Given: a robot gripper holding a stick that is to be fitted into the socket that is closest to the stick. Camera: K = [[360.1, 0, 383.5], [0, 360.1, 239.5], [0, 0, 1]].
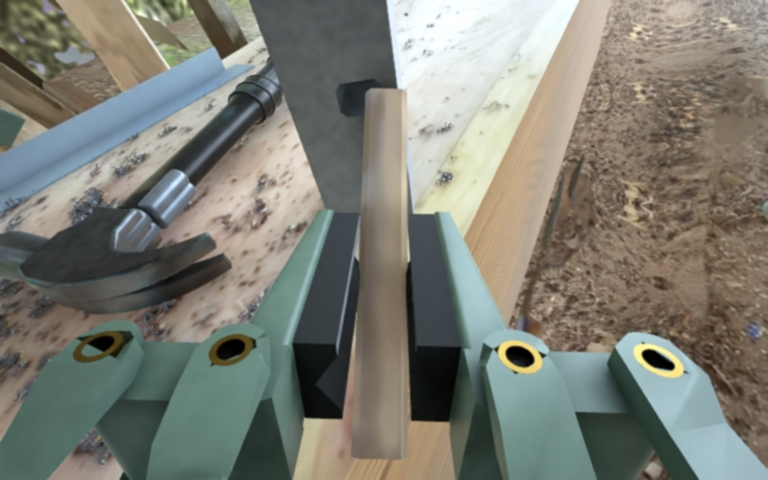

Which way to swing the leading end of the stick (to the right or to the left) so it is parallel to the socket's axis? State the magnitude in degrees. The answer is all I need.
Right, 2°
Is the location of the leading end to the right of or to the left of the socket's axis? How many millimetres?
Right, 9.7 mm
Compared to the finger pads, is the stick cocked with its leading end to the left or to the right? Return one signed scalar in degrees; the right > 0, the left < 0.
0
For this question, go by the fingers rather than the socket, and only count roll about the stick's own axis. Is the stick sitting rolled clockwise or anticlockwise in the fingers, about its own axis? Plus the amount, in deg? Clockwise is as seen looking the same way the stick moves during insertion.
0°
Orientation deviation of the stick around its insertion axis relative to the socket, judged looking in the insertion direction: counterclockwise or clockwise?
clockwise
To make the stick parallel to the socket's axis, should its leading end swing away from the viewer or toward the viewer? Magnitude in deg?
Away, 24°
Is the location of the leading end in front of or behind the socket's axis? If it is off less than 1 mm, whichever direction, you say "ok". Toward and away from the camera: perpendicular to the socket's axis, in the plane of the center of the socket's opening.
In front
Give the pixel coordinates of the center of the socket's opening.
(360, 99)
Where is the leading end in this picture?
(386, 99)
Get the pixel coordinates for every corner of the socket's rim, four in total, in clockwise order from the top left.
(333, 84), (380, 78), (385, 112), (342, 118)
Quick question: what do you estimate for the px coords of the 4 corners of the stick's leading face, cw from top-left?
(365, 88), (407, 88), (405, 109), (366, 108)
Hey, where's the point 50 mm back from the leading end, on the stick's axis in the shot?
(383, 225)
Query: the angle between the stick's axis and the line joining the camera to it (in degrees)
51°
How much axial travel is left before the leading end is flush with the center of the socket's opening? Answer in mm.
3.3 mm
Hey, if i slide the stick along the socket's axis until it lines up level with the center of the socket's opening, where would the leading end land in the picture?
(386, 94)
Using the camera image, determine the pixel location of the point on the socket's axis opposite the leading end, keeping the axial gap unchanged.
(359, 103)
